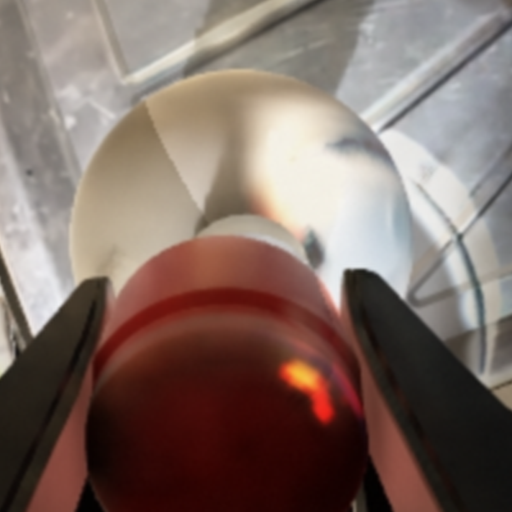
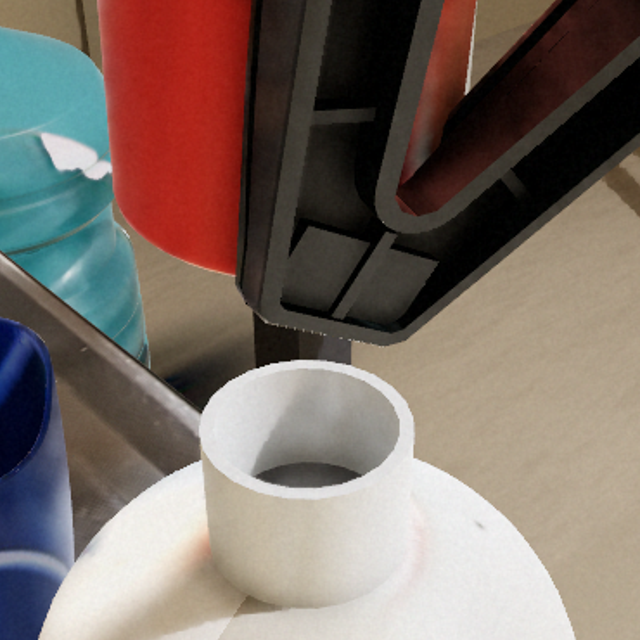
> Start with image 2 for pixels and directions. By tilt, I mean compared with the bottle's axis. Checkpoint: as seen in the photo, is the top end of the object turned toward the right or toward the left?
right
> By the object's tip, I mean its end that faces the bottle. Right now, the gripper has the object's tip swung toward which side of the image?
Left
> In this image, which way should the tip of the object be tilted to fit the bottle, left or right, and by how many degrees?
Right, 2 degrees
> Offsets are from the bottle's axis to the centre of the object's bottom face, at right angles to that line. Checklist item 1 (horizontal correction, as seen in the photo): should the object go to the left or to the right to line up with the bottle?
Right
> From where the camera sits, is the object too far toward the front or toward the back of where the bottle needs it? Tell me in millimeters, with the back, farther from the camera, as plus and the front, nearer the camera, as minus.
-4 mm
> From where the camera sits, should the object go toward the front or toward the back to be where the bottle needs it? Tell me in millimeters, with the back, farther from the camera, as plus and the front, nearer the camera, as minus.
+4 mm
